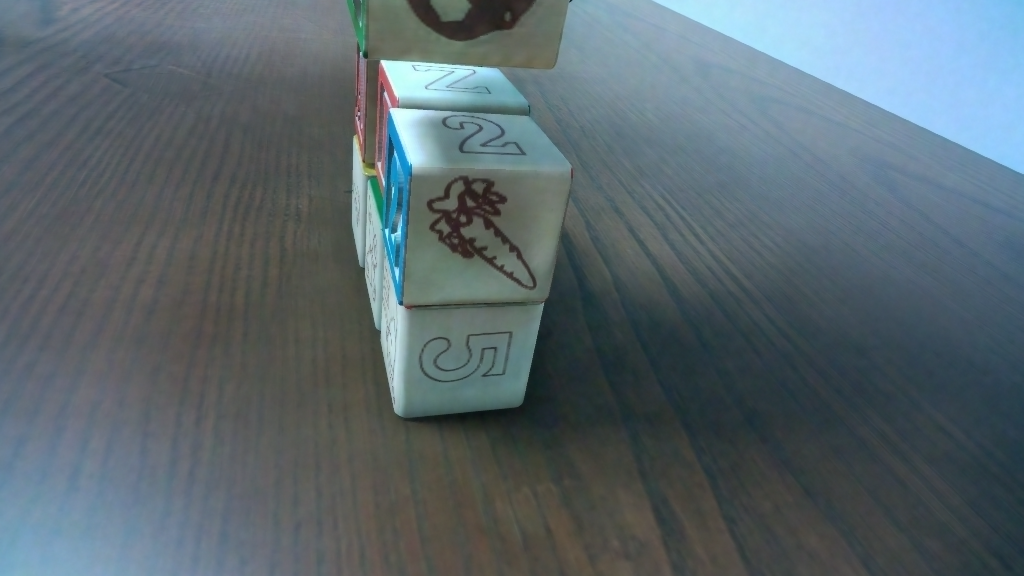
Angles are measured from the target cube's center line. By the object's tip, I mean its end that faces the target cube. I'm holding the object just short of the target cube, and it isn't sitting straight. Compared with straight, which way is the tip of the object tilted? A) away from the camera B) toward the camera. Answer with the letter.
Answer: A

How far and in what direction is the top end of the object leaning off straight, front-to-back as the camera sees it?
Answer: 5.1° toward the camera

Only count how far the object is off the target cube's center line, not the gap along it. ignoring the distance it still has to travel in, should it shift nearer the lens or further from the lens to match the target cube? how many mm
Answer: further from the lens, 2 mm

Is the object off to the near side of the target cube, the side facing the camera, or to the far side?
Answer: near

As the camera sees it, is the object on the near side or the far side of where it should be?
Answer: the near side

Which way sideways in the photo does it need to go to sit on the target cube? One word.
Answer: right

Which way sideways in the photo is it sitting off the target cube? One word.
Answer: left
